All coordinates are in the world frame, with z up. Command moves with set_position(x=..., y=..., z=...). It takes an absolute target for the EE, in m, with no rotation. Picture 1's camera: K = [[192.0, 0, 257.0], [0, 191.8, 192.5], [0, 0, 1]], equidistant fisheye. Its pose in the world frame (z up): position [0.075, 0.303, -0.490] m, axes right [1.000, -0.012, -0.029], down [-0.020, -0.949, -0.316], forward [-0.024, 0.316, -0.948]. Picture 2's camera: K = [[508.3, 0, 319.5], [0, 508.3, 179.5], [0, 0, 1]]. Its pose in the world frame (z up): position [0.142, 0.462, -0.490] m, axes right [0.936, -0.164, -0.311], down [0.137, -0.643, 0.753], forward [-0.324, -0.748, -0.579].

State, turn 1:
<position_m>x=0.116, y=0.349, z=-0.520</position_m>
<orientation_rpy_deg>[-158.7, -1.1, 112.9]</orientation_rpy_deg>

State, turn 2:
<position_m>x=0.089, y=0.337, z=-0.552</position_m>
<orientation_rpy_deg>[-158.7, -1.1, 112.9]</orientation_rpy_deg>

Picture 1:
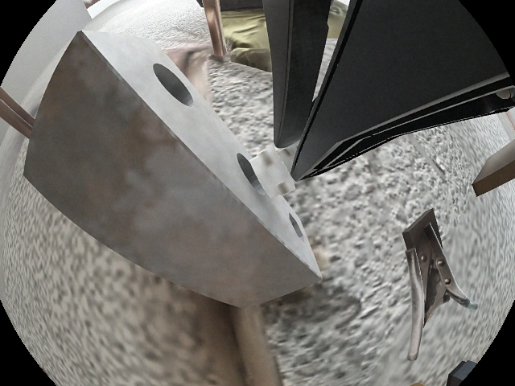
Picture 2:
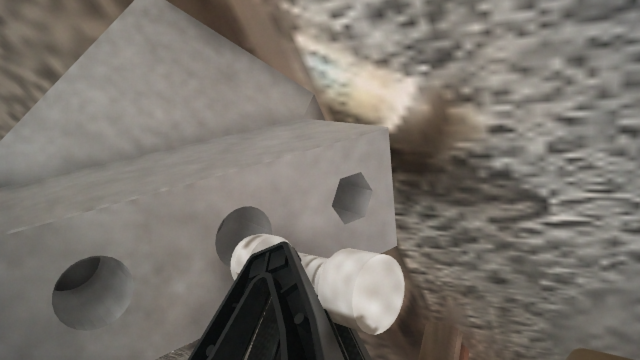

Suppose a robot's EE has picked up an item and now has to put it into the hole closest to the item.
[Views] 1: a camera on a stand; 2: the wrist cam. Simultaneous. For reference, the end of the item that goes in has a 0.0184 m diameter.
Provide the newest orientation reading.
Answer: [-158.7, -1.1, 112.9]

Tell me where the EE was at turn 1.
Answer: x=0.116, y=0.349, z=-0.520
